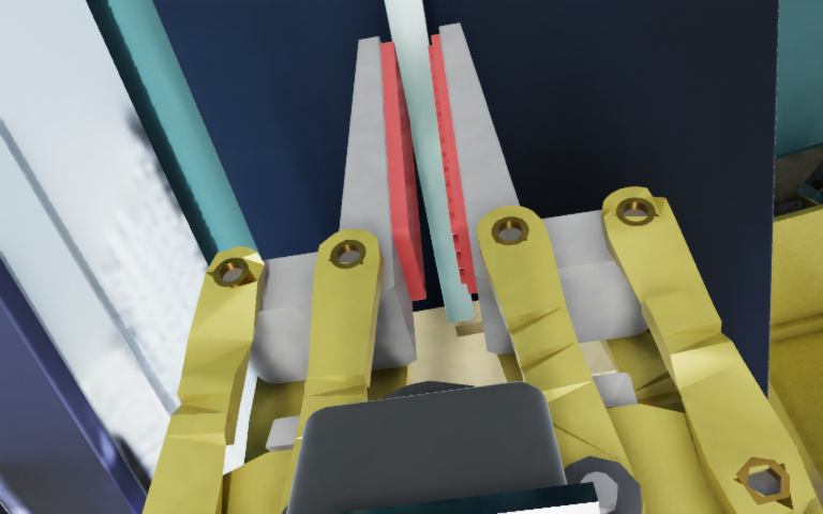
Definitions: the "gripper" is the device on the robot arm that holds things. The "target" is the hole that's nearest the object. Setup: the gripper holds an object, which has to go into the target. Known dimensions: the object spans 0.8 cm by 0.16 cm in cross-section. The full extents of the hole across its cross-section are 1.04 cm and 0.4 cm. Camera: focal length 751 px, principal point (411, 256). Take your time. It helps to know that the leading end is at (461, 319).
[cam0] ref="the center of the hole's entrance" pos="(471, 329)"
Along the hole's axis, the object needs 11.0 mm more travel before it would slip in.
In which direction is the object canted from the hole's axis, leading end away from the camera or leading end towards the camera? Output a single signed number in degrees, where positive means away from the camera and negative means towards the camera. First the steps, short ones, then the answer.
If it were straight, the object would be seen about 34° from end-on
It's seen about 45° from end-on
Its rear end leans 45 - 34 = 11° away from the camera, so its leading end points towards the camera
Answer: -11

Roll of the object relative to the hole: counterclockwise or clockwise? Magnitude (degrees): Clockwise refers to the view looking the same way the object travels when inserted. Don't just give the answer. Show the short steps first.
Across its leading end, its midline runs from (447, 321) to (474, 317)
Matched to the hole, that would run from (447, 321) to (474, 317)
So it's rolled about 0°
Answer: 0°

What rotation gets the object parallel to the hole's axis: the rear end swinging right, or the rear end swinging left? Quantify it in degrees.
Left, 6°

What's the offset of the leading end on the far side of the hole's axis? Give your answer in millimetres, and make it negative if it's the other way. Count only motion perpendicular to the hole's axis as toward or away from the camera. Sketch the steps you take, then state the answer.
Leading end at (461, 319), hole at (471, 329)
Gap along the axis ≈ 11.0 mm
Pushed straight in, it lands at (467, 338)
Its miss has a component of 8.1 px towards the camera
Scale that way ≈ 2.74 px/mm
Offset = 8.1 / 2.74 = 3.0 mm
Answer: -3.0

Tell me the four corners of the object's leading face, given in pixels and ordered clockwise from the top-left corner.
(447, 319), (474, 316), (475, 319), (448, 323)

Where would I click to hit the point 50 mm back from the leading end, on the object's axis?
(436, 181)

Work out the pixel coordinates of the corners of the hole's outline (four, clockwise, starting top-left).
(454, 326), (487, 320), (488, 331), (455, 337)

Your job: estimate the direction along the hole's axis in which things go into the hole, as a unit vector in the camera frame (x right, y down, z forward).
[0.23, 0.60, 0.77]

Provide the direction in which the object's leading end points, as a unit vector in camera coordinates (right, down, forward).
[0.17, 0.76, 0.63]
